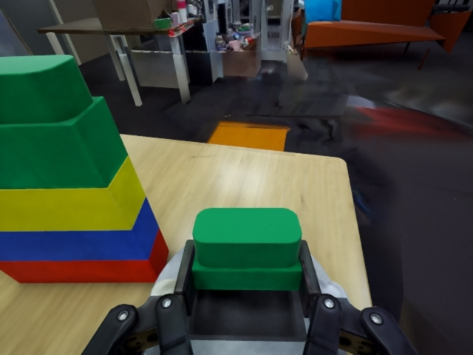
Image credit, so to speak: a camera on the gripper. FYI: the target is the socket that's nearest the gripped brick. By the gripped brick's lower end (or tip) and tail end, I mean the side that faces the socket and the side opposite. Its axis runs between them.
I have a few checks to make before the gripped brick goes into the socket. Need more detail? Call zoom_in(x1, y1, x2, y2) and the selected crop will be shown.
zoom_in(170, 145, 380, 355)
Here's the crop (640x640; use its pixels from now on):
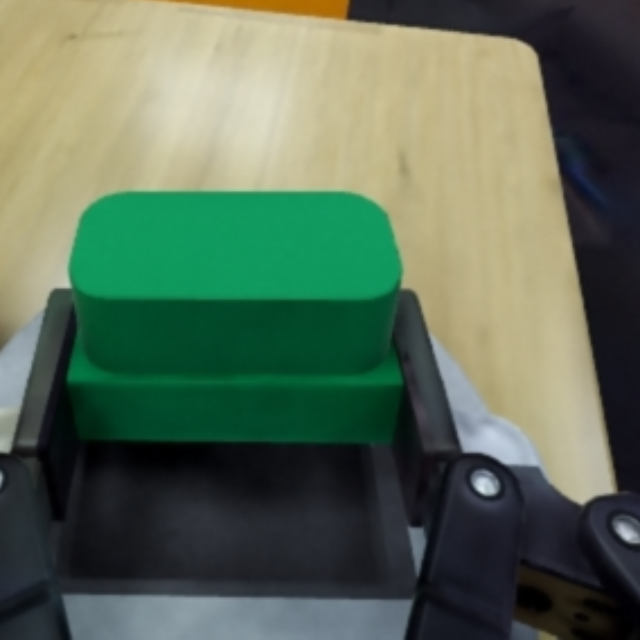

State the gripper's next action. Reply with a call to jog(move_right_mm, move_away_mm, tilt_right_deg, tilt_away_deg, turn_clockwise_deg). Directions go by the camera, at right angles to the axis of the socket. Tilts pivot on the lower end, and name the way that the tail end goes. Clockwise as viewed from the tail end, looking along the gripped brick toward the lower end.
jog(-3.4, -17.1, 0, -9, 0)

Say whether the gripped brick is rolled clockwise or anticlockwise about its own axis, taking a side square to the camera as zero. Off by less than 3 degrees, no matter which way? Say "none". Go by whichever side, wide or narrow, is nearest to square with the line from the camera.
none
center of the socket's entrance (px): (221, 486)
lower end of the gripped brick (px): (233, 373)
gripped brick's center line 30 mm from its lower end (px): (233, 275)
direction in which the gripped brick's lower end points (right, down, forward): [0.03, 0.84, 0.54]
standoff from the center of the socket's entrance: 15.6 mm
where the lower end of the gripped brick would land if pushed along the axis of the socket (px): (234, 406)
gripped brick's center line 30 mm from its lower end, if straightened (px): (233, 294)
